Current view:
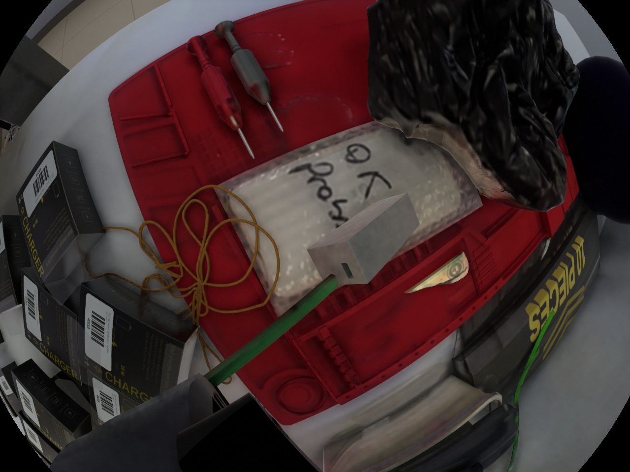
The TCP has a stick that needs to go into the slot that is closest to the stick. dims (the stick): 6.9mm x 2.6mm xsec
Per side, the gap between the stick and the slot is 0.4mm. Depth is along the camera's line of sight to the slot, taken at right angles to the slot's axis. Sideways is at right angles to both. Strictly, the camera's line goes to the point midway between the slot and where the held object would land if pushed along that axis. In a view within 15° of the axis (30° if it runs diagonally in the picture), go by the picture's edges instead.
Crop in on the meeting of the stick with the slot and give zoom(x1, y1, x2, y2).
zoom(280, 230, 380, 330)
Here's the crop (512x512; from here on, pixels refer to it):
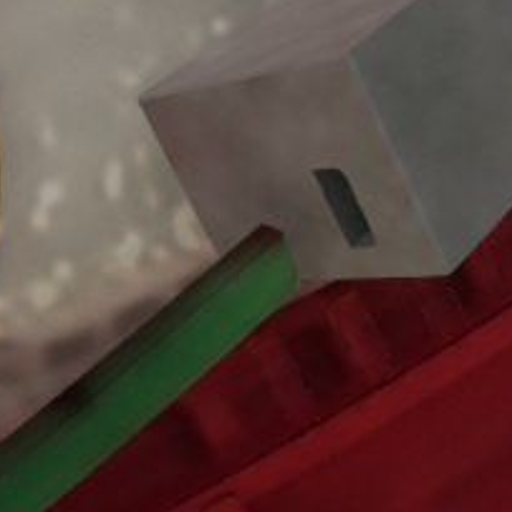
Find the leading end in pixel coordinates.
(290, 253)
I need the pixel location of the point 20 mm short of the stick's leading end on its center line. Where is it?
(129, 393)
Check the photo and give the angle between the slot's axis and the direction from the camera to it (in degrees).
51.5 degrees
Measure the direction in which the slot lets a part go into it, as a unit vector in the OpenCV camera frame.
[0.66, -0.44, 0.61]
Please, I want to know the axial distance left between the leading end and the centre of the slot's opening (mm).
2.9 mm
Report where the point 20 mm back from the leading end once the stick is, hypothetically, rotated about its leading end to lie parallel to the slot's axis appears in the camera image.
(127, 396)
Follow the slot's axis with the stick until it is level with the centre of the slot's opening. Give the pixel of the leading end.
(311, 235)
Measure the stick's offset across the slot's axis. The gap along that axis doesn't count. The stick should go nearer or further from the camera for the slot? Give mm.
Nearer, 6.0 mm.
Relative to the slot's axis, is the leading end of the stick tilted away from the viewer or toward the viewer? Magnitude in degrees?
away, 1.4 degrees
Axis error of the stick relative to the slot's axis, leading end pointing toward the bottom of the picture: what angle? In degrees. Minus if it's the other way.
0.3
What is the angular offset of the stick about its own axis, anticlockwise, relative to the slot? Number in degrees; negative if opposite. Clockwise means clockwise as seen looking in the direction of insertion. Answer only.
-24.9
